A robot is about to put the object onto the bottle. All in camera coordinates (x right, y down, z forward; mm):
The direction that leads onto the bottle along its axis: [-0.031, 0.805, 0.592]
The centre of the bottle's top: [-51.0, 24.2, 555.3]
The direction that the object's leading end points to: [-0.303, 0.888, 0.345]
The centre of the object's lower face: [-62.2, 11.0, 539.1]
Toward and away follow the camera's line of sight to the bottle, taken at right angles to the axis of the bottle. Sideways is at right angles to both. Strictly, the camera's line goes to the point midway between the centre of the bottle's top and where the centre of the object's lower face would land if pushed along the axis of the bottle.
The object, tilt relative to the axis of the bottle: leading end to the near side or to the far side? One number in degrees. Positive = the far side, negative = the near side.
-13
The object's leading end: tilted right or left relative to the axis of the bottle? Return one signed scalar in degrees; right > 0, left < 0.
-17
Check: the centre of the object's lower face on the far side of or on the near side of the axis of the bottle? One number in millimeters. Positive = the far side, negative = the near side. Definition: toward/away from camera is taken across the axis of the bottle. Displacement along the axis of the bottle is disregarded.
-3.9
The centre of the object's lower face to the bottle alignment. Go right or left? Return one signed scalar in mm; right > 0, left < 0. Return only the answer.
12.3
